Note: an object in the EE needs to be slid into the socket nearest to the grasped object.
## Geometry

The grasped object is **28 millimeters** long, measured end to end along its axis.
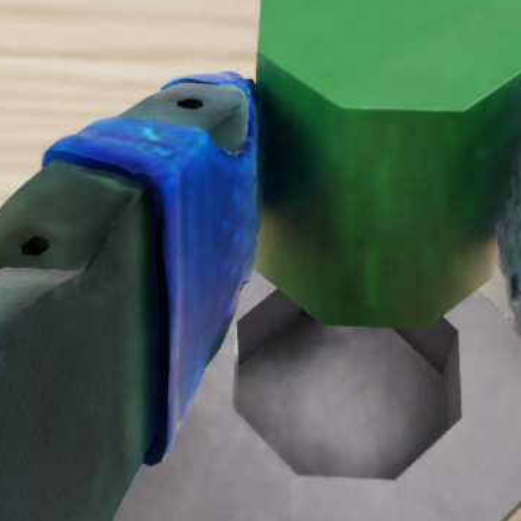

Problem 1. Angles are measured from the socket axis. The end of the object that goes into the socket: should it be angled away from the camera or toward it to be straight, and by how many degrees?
Away from the camera, 15°
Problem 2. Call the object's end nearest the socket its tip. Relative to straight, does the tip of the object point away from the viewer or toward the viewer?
toward
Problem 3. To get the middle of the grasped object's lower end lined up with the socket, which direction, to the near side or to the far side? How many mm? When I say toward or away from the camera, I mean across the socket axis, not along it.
0 mm
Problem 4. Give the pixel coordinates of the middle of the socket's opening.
[346, 368]
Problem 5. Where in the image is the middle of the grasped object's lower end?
[370, 239]
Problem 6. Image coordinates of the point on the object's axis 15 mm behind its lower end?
[383, 131]
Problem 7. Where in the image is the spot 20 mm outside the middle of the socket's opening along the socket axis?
[358, 302]
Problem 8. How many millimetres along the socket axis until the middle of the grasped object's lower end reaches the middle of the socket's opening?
35 mm
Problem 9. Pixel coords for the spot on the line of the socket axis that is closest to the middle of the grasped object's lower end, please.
[368, 240]
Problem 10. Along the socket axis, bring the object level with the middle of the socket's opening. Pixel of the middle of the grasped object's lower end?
[348, 368]
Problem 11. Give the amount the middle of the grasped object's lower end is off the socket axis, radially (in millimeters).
0 mm
